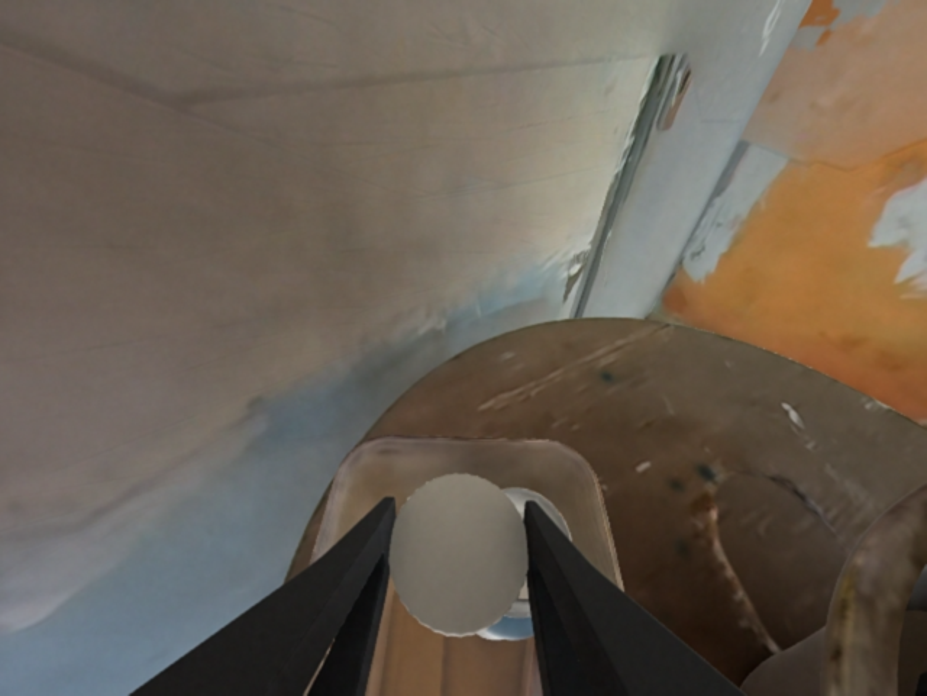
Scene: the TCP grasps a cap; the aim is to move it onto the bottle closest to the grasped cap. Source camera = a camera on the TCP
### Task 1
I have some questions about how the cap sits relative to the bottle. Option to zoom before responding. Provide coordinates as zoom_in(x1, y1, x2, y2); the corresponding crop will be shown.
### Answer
zoom_in(240, 336, 600, 696)
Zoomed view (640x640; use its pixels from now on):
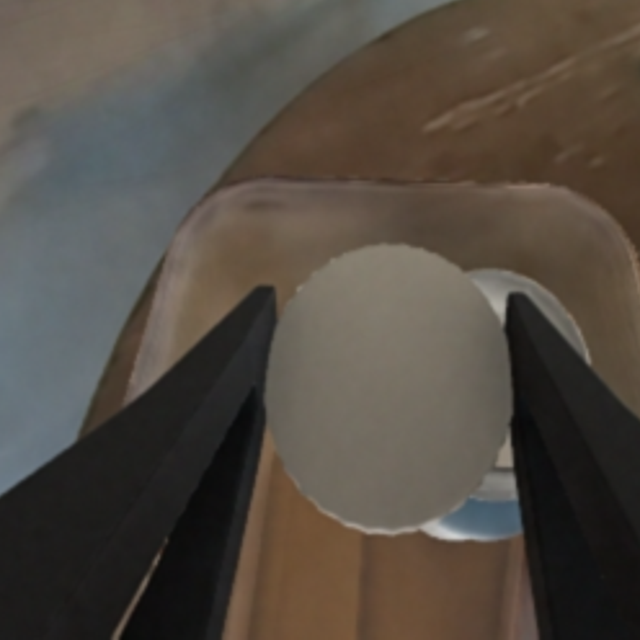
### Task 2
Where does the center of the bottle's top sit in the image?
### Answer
(499, 362)
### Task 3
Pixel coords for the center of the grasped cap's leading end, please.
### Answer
(389, 384)
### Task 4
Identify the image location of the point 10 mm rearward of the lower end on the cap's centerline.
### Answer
(389, 371)
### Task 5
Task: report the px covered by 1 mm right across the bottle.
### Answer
5.3
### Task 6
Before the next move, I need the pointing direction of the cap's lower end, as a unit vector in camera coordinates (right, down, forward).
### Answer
[-0.01, 0.67, 0.74]
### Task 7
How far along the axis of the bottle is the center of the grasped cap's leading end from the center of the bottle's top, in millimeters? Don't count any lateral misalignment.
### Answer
Can't tell exactly when looking along the axis: roughly 0 to 10 mm. A look from the side would settle it.
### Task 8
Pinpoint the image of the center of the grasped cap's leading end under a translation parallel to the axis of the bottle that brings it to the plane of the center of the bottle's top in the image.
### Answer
(389, 387)
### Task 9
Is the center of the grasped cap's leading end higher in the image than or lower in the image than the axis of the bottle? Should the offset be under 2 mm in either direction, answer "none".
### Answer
Lower
